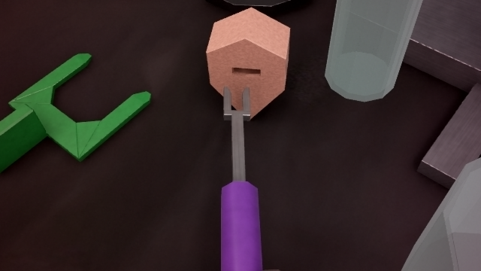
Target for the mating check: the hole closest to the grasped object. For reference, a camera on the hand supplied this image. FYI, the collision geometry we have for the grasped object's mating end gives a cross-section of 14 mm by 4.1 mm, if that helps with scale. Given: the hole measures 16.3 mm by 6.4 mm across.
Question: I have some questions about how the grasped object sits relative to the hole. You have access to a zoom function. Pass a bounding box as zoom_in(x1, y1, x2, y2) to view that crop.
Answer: zoom_in(140, 20, 290, 170)
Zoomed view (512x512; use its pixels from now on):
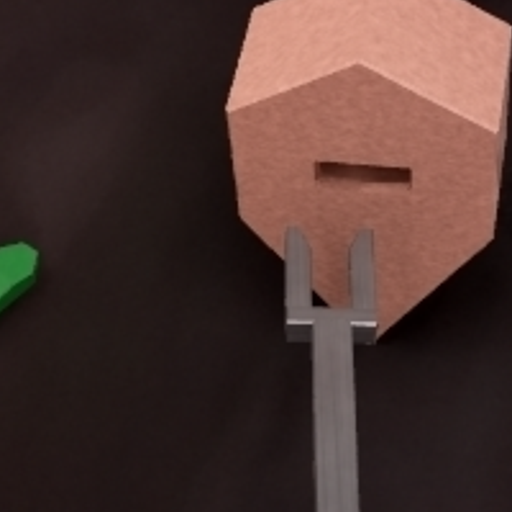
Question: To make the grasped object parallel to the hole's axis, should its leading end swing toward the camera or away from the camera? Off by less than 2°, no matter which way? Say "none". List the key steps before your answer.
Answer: If it were straight, the grasped object would be seen about 49° from end-on
It's seen about 42° from end-on
Its rear end leans 49 - 42 = 7° toward the camera, so its leading end points away from the camera
Answer: Toward
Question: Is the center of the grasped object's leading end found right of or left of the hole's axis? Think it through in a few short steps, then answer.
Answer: Leading end at x=328, y=235, hole at x=362, y=178
Gap along the axis ≈ 11.8 mm
Pushed straight in, it lands at x=339, y=182
Its miss has a component of 21.7 px left
Scale that way ≈ 6.05 px/mm
Offset = 21.7 / 6.05 = 3.6 mm
Answer: Left
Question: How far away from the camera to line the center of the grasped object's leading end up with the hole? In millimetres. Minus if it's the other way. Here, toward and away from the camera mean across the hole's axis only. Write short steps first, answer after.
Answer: Leading end at x=328, y=235, hole at x=362, y=178
Gap along the axis ≈ 11.8 mm
Pushed straight in, it lands at x=339, y=182
Its miss has a component of 9.2 px away from the camera
Scale that way ≈ 4.21 px/mm
Offset = 9.2 / 4.21 = 2.2 mm
Answer: -2.2
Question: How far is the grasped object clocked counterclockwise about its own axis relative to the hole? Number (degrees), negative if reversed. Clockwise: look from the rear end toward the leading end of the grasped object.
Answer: -6
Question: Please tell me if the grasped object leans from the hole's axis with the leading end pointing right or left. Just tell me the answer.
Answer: Left
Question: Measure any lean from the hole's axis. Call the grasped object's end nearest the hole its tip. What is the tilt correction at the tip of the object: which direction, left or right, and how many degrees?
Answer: Right, 9°
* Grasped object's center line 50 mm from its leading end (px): x=335, y=474
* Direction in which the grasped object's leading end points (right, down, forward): [-0.03, -0.73, 0.68]
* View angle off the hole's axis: 46°
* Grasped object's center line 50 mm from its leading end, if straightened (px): x=274, y=494
